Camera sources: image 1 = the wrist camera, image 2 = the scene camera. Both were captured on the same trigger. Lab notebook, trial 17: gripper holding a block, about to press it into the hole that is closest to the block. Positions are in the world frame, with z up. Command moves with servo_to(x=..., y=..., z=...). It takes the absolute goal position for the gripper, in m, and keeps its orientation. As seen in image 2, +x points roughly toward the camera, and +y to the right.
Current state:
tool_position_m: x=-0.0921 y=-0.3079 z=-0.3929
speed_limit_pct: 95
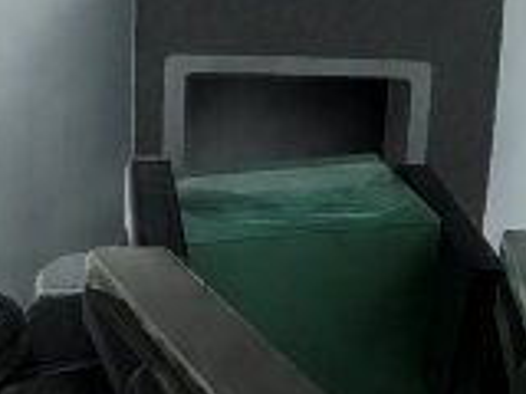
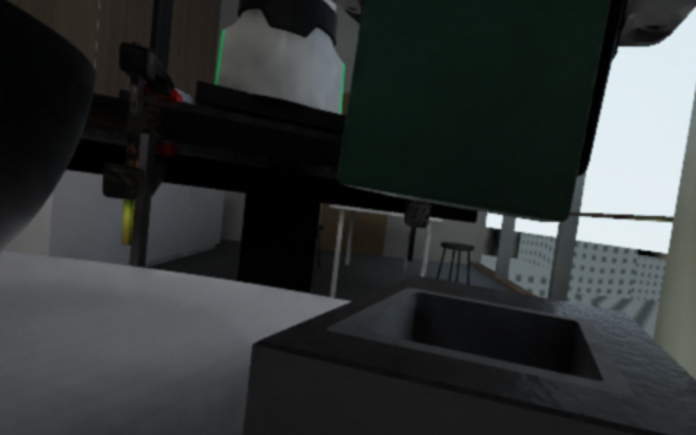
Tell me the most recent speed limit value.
95%
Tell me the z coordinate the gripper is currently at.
-0.3929 m
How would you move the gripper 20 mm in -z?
servo_to(x=-0.0921, y=-0.3079, z=-0.4129)
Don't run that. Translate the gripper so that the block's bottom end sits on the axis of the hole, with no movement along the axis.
servo_to(x=-0.0979, y=-0.2992, z=-0.3929)
